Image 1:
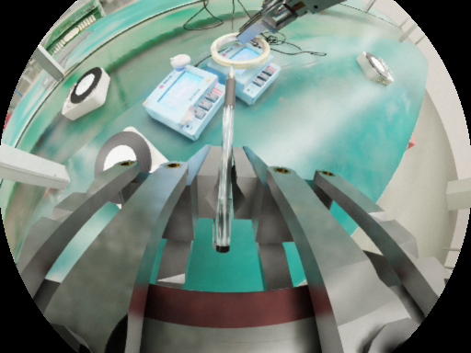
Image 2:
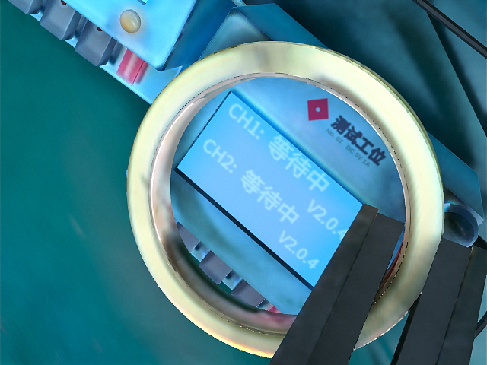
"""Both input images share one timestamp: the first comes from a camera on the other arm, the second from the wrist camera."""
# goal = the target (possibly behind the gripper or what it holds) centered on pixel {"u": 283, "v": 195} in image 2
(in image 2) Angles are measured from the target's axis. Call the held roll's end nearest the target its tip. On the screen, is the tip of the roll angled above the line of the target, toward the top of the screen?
No
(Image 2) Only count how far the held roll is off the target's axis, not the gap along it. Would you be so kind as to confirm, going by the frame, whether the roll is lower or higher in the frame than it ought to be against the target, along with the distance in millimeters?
Higher, 4 mm
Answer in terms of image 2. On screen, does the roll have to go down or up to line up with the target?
Down
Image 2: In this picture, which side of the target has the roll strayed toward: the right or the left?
It has strayed toward the right.
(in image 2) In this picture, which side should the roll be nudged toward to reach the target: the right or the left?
It should be nudged toward the left.
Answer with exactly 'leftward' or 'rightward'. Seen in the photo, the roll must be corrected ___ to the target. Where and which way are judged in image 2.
leftward
